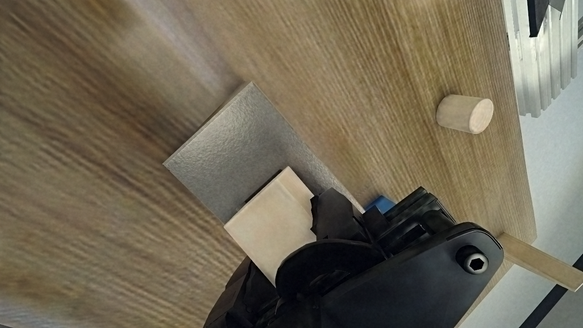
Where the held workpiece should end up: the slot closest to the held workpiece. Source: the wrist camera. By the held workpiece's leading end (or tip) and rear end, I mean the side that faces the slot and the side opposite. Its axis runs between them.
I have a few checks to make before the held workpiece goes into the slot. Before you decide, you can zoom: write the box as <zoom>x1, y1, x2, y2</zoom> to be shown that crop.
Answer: <zoom>200, 108, 420, 328</zoom>
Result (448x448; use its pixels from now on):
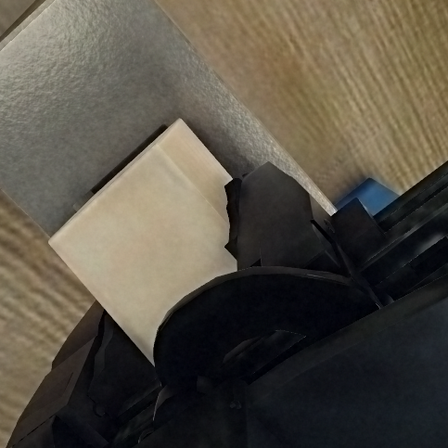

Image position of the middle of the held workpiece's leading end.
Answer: (218, 254)

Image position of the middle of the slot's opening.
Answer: (201, 253)

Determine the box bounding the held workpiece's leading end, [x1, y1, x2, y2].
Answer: [90, 117, 352, 385]

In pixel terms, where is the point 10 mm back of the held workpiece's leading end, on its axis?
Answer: (214, 272)

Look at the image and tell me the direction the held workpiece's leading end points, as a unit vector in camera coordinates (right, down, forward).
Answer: [0.15, -0.13, 0.98]

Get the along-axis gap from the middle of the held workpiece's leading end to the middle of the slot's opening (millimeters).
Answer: 7.2

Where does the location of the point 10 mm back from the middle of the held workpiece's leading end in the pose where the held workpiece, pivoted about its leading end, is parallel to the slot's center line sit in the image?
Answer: (223, 276)

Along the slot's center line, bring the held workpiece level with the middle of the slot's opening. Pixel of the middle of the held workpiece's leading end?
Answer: (215, 241)

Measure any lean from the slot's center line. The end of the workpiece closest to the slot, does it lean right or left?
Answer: It leans right.

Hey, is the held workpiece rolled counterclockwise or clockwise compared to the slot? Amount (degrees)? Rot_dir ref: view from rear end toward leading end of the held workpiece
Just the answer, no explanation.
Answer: 0.6° counterclockwise

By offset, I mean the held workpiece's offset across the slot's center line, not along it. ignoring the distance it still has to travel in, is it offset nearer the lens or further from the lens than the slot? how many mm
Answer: nearer the lens, 2.6 mm

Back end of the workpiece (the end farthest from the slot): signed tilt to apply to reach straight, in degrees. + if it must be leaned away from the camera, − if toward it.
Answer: 7.3°

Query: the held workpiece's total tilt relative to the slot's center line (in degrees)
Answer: 12.5
